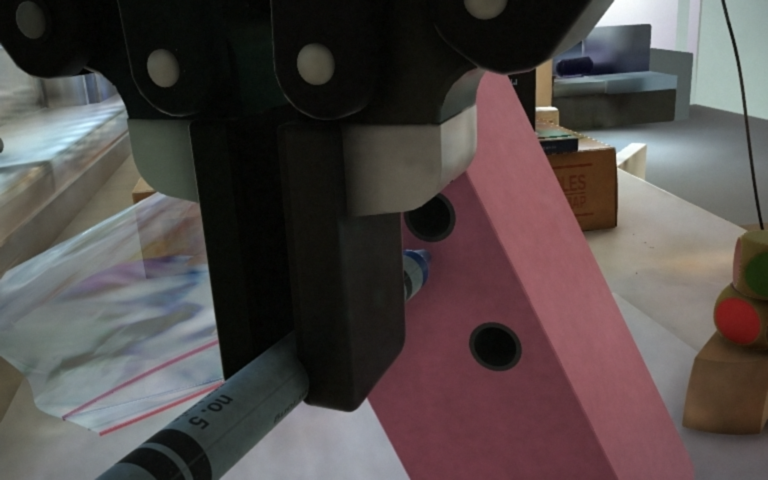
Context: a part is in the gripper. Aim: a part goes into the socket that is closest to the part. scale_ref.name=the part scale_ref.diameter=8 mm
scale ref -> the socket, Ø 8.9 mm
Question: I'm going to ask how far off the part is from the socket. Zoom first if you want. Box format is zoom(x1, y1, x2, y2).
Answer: zoom(320, 180, 490, 350)
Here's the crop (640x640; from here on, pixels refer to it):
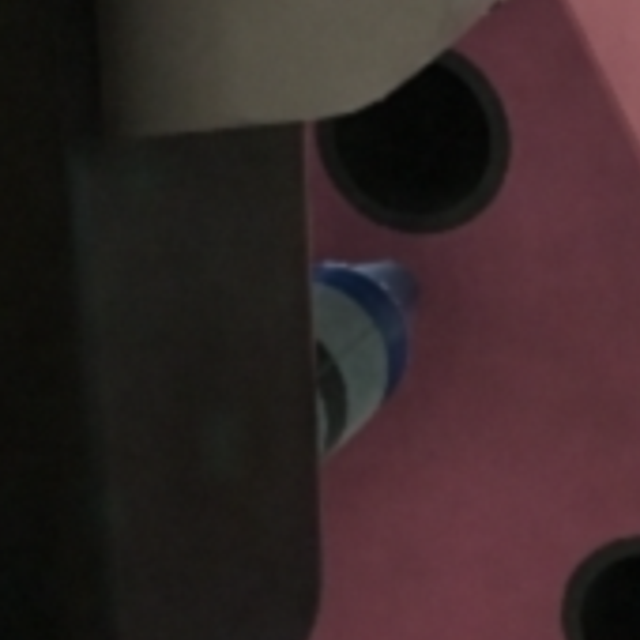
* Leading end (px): (397, 286)
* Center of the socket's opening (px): (411, 136)
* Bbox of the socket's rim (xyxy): [333, 55, 490, 215]
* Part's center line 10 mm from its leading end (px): (331, 342)
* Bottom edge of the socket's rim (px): (409, 214)
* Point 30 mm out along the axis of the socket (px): (185, 329)
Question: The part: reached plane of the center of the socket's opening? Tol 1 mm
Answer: No
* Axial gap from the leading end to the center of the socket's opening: 3.7 mm
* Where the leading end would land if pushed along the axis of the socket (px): (419, 264)
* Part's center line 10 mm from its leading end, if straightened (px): (329, 352)
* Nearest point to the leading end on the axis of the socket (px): (388, 155)
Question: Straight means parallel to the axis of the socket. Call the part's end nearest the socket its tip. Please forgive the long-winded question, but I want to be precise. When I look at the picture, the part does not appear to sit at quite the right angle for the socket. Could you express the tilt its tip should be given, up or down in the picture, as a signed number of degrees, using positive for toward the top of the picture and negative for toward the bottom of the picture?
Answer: +3°
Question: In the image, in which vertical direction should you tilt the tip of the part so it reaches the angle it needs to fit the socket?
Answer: Up
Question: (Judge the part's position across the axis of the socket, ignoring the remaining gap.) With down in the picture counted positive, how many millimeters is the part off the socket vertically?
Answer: 7.2 mm
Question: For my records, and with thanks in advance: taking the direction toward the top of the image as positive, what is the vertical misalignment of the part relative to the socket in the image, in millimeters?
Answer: -7.2 mm
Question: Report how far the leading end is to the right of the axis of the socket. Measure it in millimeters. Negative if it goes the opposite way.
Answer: 0.6
